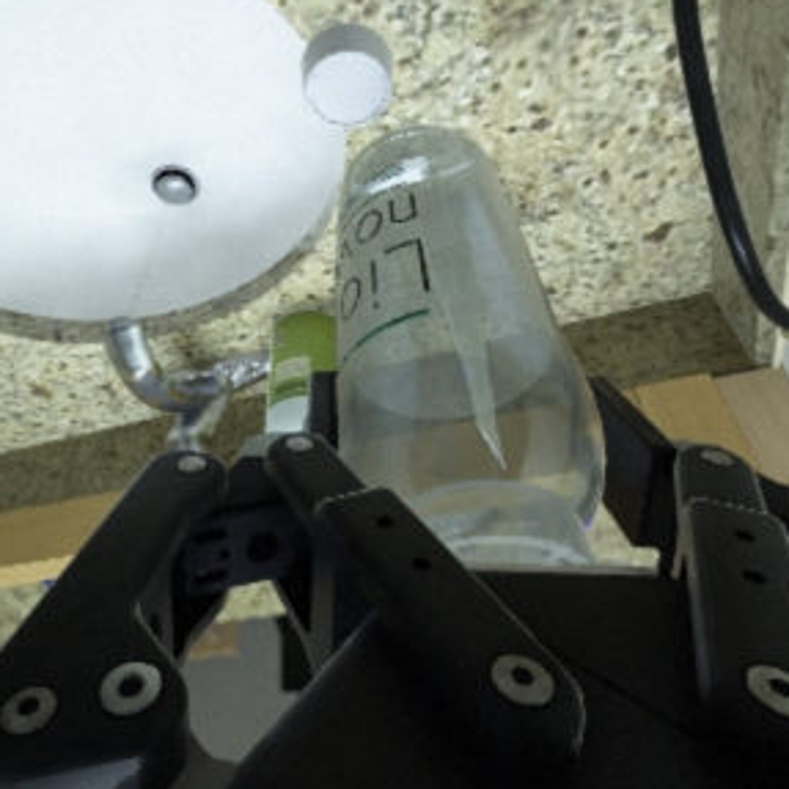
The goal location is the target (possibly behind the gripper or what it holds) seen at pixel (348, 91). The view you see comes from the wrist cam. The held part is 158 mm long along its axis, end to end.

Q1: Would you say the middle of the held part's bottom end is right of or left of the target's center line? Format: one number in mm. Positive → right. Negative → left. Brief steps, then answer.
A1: Leading end at [416, 192], target at [348, 91]
Gap along the axis ≈ 36.7 mm
Pushed straight on, it lands at [406, 136]
Its miss has a component of 52.3 px right
Scale that way ≈ 2.6 px/mm
Offset = 52.3 / 2.6 = 20.1 mm
=> 20.1

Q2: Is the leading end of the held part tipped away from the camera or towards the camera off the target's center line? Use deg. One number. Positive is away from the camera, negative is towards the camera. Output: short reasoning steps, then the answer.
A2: If it were straight, the held part would be seen about 38° from end-on
It's seen about 32° from end-on
Its back end leans 38 - 32 = 6° towards the camera, so its leading end points away from the camera
=> 6

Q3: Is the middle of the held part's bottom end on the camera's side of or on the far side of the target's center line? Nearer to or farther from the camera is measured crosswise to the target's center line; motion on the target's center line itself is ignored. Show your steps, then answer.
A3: Leading end at [416, 192], target at [348, 91]
Gap along the axis ≈ 36.7 mm
Pushed straight on, it lands at [406, 136]
Its miss has a component of 53.5 px away from the camera
Scale that way ≈ 2.26 px/mm
Offset = 53.5 / 2.26 = 23.7 mm
=> far side

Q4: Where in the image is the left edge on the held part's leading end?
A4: [341, 202]

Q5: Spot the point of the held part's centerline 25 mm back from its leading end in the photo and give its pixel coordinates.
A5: [424, 232]

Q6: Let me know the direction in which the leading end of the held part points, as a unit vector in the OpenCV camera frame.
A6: [0.04, -0.62, 0.78]

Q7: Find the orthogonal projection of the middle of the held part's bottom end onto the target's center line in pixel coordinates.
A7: [351, 145]
